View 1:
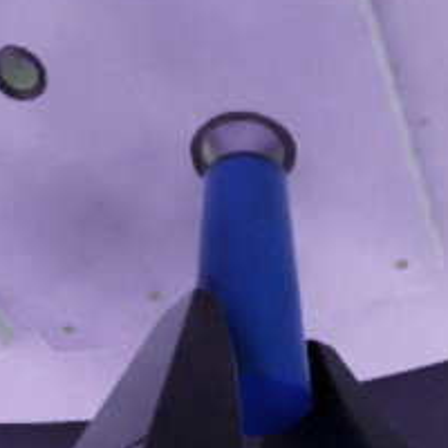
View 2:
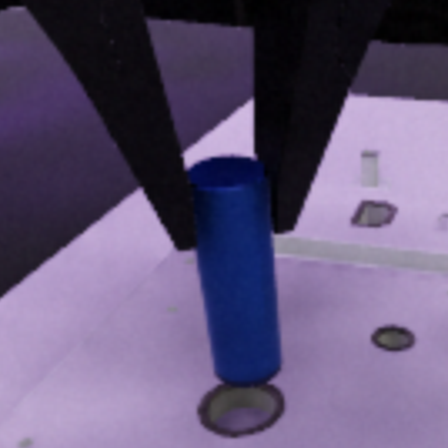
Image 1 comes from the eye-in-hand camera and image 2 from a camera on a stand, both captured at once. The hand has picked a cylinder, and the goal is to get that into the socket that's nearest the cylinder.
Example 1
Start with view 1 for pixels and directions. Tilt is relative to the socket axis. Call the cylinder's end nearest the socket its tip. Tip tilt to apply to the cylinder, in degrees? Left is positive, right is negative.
-2°
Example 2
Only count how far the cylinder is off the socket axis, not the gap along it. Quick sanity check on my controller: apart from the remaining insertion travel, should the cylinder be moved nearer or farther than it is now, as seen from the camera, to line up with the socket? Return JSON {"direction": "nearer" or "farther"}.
{"direction": "farther"}
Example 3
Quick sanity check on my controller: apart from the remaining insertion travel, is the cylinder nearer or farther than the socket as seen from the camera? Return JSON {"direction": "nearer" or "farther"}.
{"direction": "nearer"}
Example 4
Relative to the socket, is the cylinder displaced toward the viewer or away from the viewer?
Toward the viewer
